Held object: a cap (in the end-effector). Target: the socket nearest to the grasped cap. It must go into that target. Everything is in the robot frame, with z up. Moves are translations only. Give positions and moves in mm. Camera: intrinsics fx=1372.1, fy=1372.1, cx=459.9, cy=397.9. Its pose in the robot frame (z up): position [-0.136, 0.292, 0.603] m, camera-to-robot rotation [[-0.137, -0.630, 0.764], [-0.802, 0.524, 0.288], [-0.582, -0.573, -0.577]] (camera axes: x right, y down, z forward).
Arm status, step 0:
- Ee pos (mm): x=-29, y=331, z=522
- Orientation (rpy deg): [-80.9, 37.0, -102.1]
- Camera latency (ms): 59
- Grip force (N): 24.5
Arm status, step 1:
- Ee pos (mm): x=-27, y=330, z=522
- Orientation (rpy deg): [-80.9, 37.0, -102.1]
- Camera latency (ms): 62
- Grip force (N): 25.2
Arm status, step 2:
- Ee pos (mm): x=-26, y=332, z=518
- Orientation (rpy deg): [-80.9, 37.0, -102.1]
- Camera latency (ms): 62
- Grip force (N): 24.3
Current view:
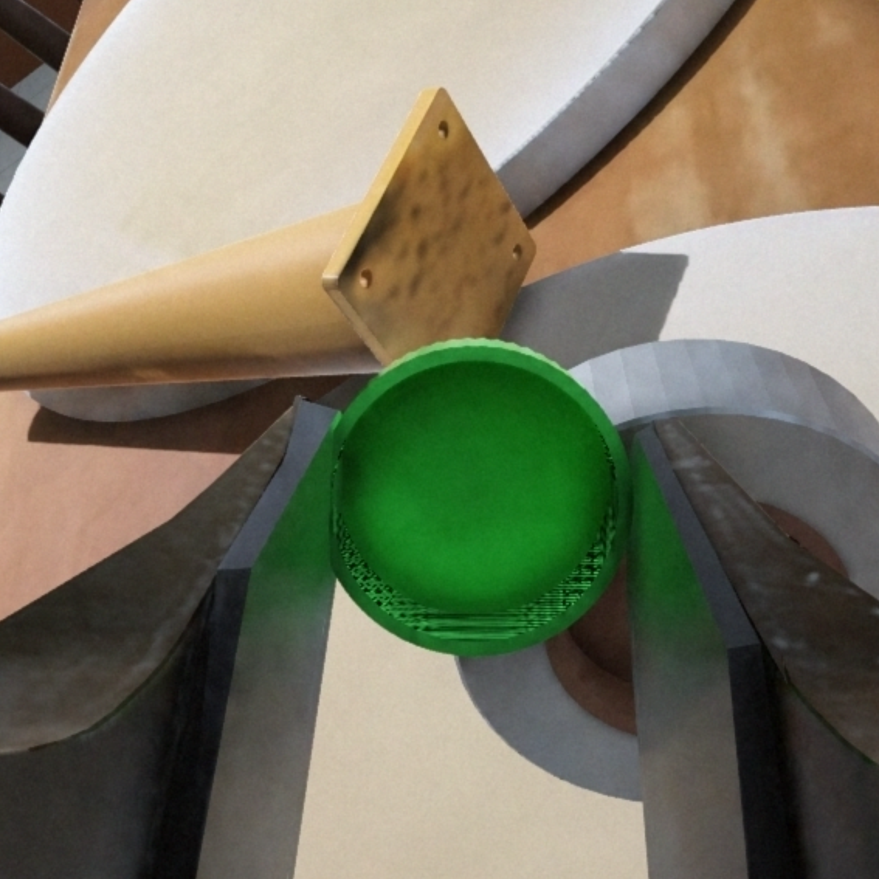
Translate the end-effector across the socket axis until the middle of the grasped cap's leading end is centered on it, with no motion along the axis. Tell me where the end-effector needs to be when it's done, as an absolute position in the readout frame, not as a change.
x=-34, y=324, z=482
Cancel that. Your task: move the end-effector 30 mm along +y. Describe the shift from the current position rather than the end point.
x=0, y=30, z=0
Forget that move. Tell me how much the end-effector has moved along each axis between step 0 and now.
x=3, y=1, z=-4
